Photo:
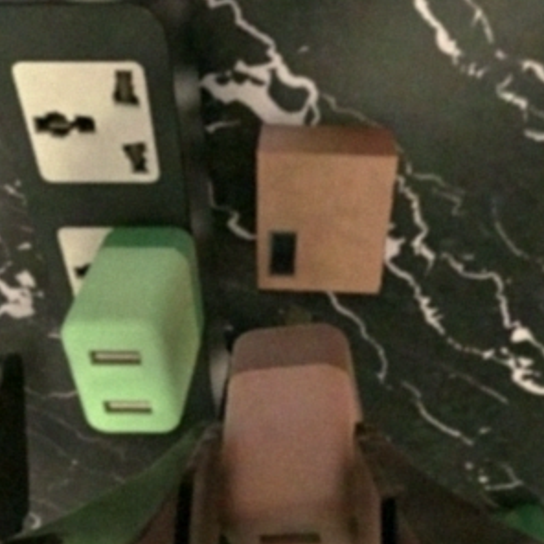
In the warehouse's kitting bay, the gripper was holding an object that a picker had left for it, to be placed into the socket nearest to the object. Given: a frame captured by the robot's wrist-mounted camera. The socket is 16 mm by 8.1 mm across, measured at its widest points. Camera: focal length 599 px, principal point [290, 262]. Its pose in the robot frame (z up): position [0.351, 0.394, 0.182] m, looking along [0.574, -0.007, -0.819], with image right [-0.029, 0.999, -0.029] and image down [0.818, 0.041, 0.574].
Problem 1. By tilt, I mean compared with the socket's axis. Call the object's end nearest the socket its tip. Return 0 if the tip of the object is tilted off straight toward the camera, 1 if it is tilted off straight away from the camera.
0

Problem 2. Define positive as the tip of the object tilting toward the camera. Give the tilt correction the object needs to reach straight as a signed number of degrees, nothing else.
-8

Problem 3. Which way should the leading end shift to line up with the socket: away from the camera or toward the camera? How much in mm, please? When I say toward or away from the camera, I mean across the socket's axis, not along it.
0 mm

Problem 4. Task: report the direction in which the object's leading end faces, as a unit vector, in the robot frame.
[-0.14, 0.00, -0.99]

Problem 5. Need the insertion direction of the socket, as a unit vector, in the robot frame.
[0.00, 0.00, -1.00]

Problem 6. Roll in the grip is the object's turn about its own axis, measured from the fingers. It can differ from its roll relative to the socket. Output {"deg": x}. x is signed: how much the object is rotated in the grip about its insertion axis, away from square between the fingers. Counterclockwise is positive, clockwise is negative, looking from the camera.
{"deg": 9}

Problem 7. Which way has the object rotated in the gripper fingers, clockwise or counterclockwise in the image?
Counterclockwise

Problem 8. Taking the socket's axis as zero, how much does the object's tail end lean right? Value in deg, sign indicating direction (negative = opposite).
0

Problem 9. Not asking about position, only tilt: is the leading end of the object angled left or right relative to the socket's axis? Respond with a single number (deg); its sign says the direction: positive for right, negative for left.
0

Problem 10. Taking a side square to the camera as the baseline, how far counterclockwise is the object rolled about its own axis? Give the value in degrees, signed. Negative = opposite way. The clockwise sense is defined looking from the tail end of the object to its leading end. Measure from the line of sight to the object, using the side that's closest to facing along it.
11

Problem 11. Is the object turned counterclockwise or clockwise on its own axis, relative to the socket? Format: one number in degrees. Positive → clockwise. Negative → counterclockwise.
-12

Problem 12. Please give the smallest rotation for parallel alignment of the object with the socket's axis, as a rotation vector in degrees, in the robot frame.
[0, -8, 0]
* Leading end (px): [302, 326]
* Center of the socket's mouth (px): [282, 254]
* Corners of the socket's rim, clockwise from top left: [269, 233], [295, 234], [294, 275], [269, 274]
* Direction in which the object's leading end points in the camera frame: [0.03, -0.68, 0.73]
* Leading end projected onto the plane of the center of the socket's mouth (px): [303, 254]
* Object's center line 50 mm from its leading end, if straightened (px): [299, 487]
